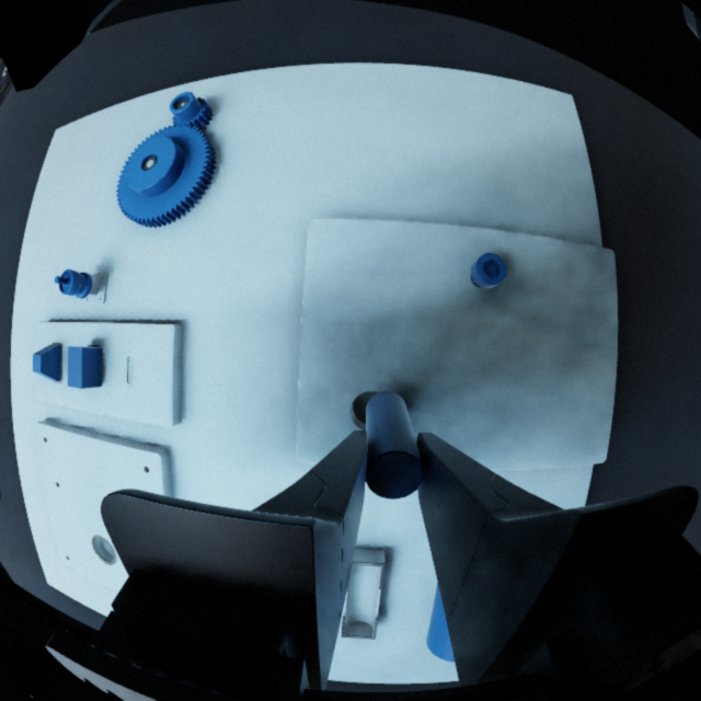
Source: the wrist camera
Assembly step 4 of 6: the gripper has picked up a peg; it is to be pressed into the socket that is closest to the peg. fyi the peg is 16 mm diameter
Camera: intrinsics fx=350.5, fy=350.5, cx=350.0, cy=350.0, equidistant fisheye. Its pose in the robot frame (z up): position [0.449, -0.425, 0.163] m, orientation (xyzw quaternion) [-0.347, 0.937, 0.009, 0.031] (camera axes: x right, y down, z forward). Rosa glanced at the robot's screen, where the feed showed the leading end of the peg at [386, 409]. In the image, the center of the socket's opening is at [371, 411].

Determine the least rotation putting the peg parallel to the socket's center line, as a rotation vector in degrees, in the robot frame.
[9, 9, 0]
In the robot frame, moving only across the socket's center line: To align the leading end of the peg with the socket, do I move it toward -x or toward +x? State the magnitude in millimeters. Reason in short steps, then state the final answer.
Move to the right ≈ -5.9 mm, along [-0.76, -0.65, 0.00]
Move toward the bottom of the picture ≈ 1.4 mm, along [-0.65, 0.76, 0.00]
x: -5.9 × -0.76 + 1.4 × -0.65 = 3.6 mm
Answer: 3.6 mm +x
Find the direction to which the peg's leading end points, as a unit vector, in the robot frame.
[0.16, -0.16, -0.97]
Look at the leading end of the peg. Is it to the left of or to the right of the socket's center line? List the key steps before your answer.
Leading end at [386, 409], socket at [371, 411]
Gap along the axis ≈ 3.5 mm
Pushed straight in, it lands at [385, 408]
Its miss has a component of 14.4 px to the right
Scale that way ≈ 2.44 px/mm
Offset = 14.4 / 2.44 = 5.9 mm
Answer: right
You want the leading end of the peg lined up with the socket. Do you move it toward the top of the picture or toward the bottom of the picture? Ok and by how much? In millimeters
1.4 mm down
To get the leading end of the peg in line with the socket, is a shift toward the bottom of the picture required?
yes
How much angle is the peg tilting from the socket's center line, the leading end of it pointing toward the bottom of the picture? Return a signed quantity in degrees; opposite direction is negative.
-13
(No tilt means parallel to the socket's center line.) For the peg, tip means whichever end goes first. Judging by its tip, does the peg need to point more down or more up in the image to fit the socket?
down
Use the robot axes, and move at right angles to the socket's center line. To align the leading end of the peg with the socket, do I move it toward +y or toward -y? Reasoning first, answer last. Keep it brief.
Move to the right ≈ -5.9 mm, along [-0.76, -0.65, 0.00]
Move toward the bottom of the picture ≈ 1.4 mm, along [-0.65, 0.76, 0.00]
y: -5.9 × -0.65 + 1.4 × 0.76 = 4.9 mm
Answer: +y
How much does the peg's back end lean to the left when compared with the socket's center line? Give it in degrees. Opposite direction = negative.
-1
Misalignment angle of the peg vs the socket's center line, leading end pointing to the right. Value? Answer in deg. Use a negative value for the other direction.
-1
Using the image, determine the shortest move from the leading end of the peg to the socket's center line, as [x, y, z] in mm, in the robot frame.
[3.6, 4.9, 0.0]
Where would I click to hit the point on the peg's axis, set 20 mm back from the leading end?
[389, 431]
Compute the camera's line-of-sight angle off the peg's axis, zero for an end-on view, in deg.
22
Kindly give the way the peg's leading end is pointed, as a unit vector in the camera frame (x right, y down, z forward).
[0.04, -0.22, 0.98]
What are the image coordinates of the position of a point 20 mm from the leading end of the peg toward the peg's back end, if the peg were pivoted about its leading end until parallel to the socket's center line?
[388, 419]
